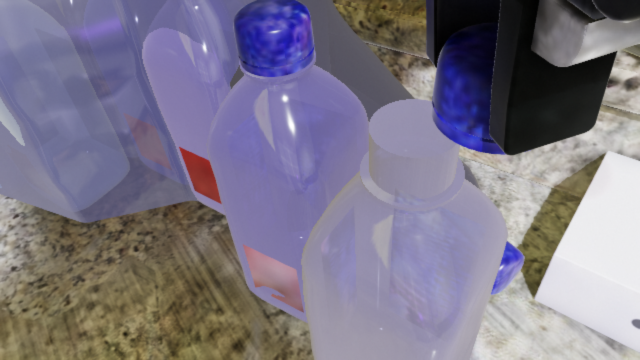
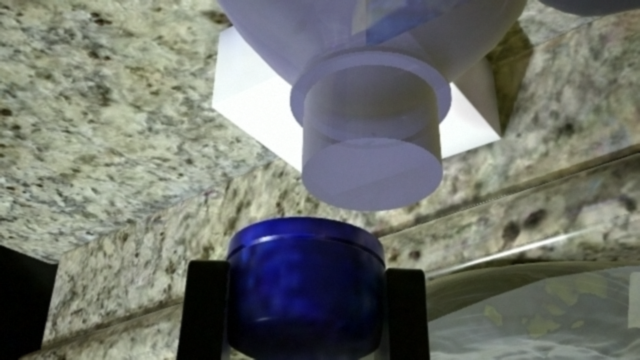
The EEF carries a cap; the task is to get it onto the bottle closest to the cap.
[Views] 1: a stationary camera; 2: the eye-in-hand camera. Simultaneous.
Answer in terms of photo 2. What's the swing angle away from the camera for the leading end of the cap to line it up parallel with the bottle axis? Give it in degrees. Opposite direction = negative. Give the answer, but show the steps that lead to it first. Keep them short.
Leading end at (306, 252)
10 mm back along its center line: (304, 301)
If it were straight, that would be at (305, 300)
The difference has a component of 0.1 px further from the camera
At about 1.97 px/mm, that's 0.1 / 1.97 = 0.1 mm
Its tail end leans asin(0.1 / 10) = 1° that way, so its leading end points nearer to the camera
Answer: 1

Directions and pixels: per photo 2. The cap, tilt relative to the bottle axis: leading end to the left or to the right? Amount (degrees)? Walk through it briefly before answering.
Leading end at (306, 252)
10 mm back along its center line: (304, 301)
If it were straight, that would be at (305, 300)
The difference has a component of 0.8 px to the left
At about 5.27 px/mm, that's 0.8 / 5.27 = 0.2 mm
Its tail end leans asin(0.2 / 10) = 1° that way, so its leading end points to the right
Answer: right, 1°

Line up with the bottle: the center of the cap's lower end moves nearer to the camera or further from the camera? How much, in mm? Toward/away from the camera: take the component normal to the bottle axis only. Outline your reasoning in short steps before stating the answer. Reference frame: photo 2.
Photo 2: leading end at (306, 252), bottle at (371, 178)
Photo 1: leading end at (491, 114), bottle at (414, 126)
Let g be the gap along the axis, d the offset away from photo 2's camera, and s the offset to the right in photo 2
s ≈ -12.5 mm
In photo 2 it looks 14.4 mm out along the axis: 0.86 g + 0.51 d + 0.03 s = 14.4
In photo 1 it looks 19.1 mm across the axis (right is positive): 0.87 d - 0.49 s = 19.1
Solving: g = 8.3 mm, d = 14.9 mm
Answer: nearer, 14.9 mm

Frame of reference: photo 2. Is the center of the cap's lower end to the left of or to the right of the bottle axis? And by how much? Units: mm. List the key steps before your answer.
Leading end at (306, 252), bottle at (371, 178)
Gap along the axis ≈ 8.2 mm
Pushed straight on, it lands at (307, 216)
Its miss has a component of 64.5 px to the left
Scale that way ≈ 5.18 px/mm
Offset = 64.5 / 5.18 = 12.5 mm
Answer: left, 12.5 mm
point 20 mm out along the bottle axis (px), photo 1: (420, 63)
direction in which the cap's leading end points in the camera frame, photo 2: [0.03, -0.86, 0.51]
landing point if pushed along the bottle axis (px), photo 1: (486, 138)
